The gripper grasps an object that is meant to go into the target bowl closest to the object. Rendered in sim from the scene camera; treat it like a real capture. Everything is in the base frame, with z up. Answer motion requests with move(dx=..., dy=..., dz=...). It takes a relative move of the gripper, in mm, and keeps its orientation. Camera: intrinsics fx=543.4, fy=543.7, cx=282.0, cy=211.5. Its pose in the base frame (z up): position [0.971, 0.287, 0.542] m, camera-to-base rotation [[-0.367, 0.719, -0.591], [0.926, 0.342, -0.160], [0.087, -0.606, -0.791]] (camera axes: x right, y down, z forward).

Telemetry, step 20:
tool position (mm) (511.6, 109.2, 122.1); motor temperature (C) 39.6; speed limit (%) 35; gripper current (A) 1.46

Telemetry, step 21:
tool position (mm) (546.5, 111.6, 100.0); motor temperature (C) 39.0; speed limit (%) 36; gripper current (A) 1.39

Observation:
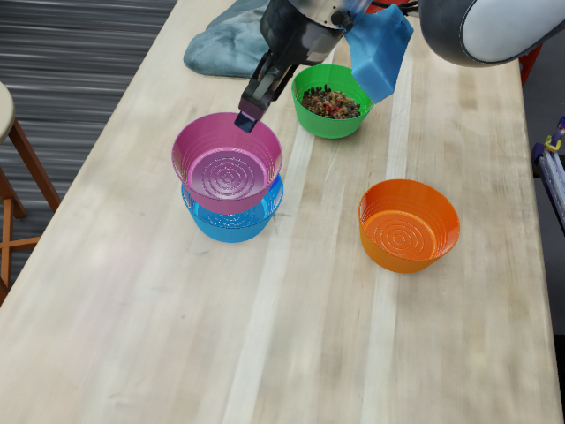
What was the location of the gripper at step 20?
(511.6, 109.2, 122.1)

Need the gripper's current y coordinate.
111.6 mm

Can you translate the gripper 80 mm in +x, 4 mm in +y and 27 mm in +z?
move(dx=80.0, dy=4.0, dz=27.0)
